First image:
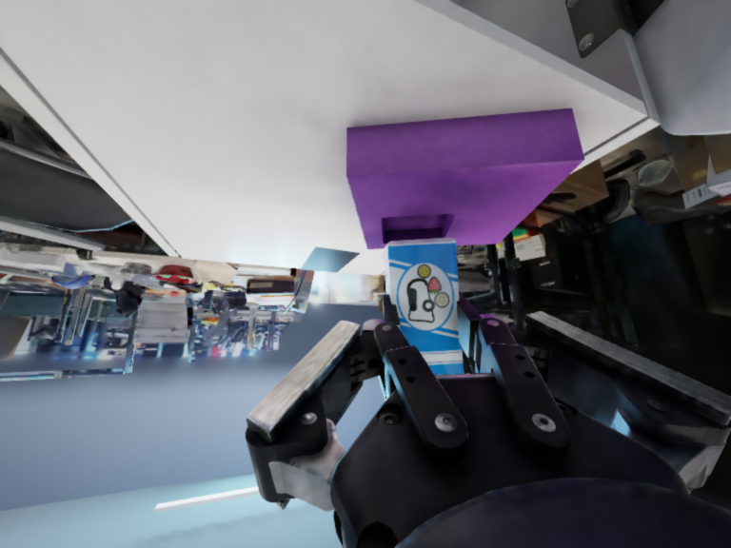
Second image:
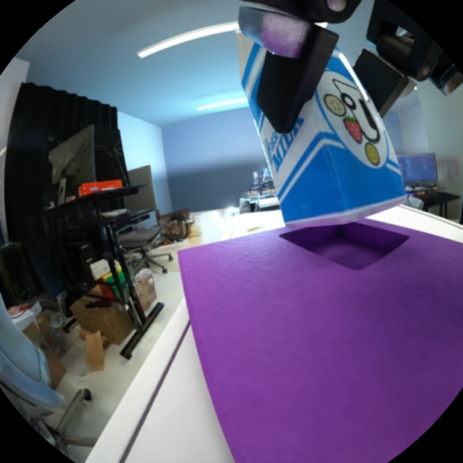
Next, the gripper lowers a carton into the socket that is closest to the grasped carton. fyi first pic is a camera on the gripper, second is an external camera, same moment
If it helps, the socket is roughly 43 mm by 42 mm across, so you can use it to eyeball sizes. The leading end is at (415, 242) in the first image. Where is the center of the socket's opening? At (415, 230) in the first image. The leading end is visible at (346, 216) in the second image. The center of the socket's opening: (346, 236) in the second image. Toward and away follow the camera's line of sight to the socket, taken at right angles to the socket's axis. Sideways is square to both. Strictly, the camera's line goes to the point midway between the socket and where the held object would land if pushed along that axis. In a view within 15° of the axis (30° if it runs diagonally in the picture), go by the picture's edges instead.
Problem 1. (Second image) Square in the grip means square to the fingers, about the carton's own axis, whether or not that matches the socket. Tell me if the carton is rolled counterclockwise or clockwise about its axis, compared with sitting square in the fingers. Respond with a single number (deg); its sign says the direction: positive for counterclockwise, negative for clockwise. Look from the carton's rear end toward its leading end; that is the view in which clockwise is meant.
-1.4
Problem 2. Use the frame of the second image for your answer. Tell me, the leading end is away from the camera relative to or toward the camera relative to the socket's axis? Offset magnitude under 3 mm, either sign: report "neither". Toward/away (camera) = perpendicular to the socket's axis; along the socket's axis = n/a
neither
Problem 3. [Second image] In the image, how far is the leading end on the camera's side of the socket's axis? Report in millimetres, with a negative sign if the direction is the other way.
-0.2
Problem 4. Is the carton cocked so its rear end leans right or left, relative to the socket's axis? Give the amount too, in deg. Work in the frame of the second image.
Left, 12.8°
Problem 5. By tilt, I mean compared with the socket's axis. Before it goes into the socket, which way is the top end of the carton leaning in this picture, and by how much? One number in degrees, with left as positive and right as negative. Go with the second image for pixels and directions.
12.8°
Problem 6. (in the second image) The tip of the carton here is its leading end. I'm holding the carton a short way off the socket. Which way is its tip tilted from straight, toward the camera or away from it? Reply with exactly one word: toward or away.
toward
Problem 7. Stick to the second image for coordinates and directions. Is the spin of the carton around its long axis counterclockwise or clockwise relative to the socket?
Clockwise
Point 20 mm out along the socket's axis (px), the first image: (416, 261)
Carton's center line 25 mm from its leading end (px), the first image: (418, 282)
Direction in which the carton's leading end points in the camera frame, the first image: [-0.06, -1.00, -0.01]
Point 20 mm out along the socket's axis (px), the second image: (345, 184)
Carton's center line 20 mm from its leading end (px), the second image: (333, 166)
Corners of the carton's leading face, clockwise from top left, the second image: (284, 229), (345, 212), (408, 202), (347, 224)
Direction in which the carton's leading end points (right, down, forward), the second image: [0.23, 0.97, 0.02]
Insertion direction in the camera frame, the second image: [0.13, 0.96, 0.26]
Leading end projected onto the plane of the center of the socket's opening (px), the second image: (345, 236)
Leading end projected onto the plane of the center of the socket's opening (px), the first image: (415, 231)
